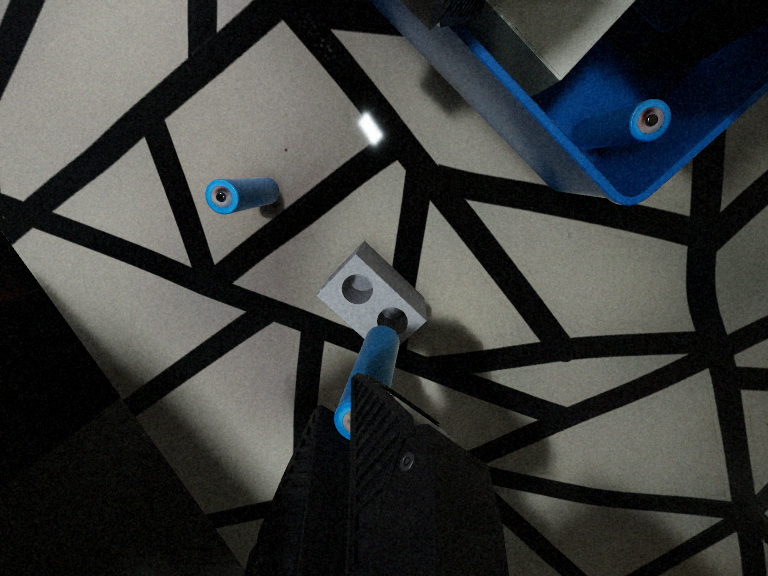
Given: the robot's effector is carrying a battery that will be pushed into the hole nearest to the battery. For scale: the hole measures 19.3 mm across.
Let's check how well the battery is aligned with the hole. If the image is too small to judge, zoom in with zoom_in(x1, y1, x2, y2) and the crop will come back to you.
zoom_in(330, 260, 460, 390)
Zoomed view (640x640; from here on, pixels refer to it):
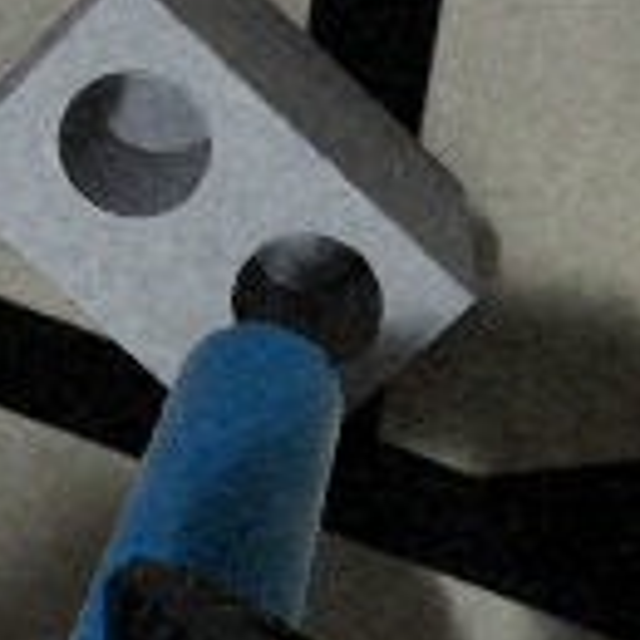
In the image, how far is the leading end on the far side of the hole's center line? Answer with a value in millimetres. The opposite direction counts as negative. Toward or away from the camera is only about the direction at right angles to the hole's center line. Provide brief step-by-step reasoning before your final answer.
Leading end at (258, 397), hole at (306, 304)
Gap along the axis ≈ 36.1 mm
Pushed straight in, it lands at (278, 275)
Its miss has a component of 24.7 px nearer to the camera
Scale that way ≈ 7.31 px/mm
Offset = 24.7 / 7.31 = 3.4 mm
Final answer: -3.4
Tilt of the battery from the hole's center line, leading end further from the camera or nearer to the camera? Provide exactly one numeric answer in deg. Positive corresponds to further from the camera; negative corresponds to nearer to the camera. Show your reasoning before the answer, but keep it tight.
Leading end at (258, 397)
30 mm back along its center line: (214, 544)
If it were straight, that would be at (236, 535)
The difference has a component of 12.5 px further from the camera
At about 9.53 px/mm, that's 12.5 / 9.53 = 1.3 mm
Its back end leans asin(1.3 / 30) = 2° that way, so its leading end points nearer to the camera
Final answer: -2
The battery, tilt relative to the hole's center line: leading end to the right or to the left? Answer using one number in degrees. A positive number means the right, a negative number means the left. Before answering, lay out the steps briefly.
Leading end at (258, 397)
30 mm back along its center line: (214, 544)
If it were straight, that would be at (236, 535)
The difference has a component of 21.1 px to the left
At about 10.73 px/mm, that's 21.1 / 10.73 = 2.0 mm
Its back end leans asin(2.0 / 30) = 4° that way, so its leading end points to the right
Final answer: 4
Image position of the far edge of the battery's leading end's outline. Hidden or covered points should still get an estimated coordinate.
(249, 471)
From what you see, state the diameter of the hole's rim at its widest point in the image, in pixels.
152
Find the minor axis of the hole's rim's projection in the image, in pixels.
140
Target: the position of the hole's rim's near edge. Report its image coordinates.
(316, 233)
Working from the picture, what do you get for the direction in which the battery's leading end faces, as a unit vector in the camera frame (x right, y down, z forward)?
[0.13, -0.33, 0.94]
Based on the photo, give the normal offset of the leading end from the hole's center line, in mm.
5.3
